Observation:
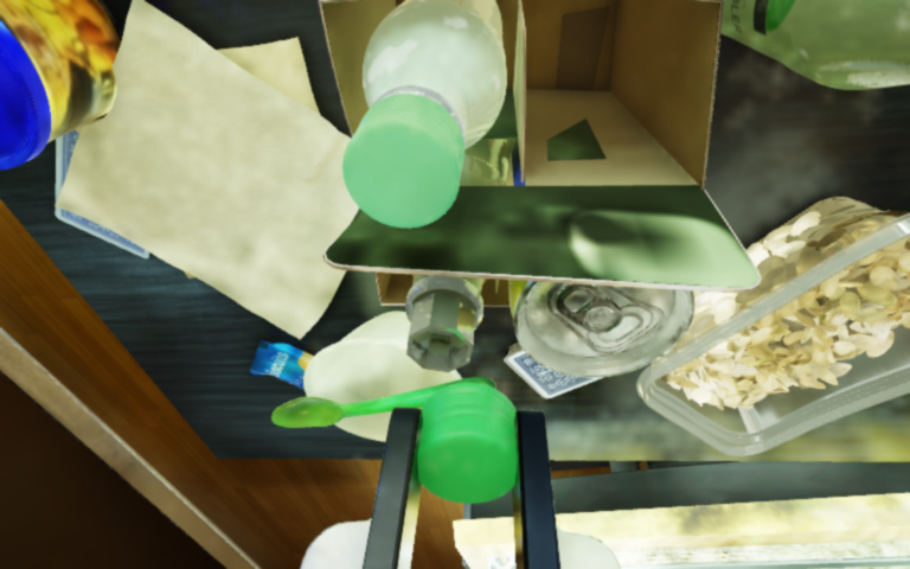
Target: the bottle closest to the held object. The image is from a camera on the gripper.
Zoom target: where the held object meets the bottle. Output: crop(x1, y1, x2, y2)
crop(290, 230, 560, 500)
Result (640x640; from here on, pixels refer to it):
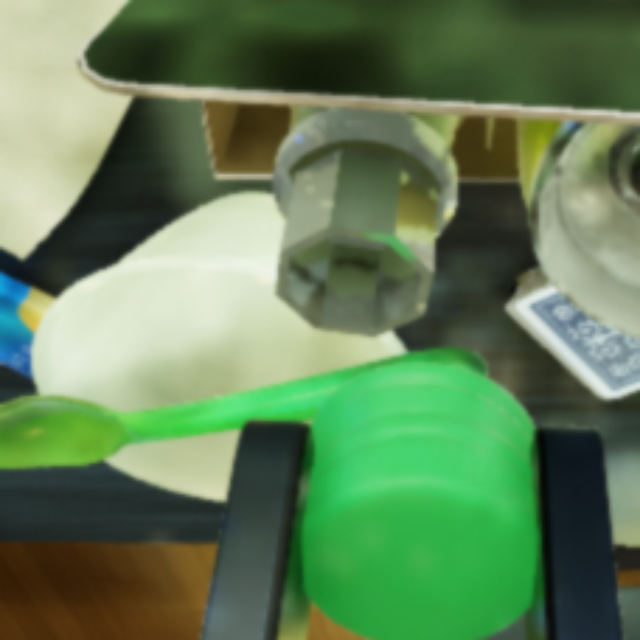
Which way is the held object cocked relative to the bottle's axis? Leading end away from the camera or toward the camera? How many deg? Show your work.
If it were straight, the held object would be seen about 56° from end-on
It's seen about 47° from end-on
Its rear end leans 56 - 47 = 9° toward the camera, so its leading end points away from the camera
Answer: away, 9 deg
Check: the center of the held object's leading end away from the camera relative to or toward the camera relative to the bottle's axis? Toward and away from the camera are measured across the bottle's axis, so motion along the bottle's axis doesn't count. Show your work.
Leading end at (423, 437), bottle at (352, 284)
Gap along the axis ≈ 18.6 mm
Pushed straight on, it lands at (429, 312)
Its miss has a component of 21.2 px away from the camera
Scale that way ≈ 5.29 px/mm
Offset = 21.2 / 5.29 = 4.0 mm
Answer: away
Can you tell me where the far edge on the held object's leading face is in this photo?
(415, 512)
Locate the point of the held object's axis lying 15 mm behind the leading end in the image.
(419, 548)
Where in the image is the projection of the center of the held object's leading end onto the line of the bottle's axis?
(337, 408)
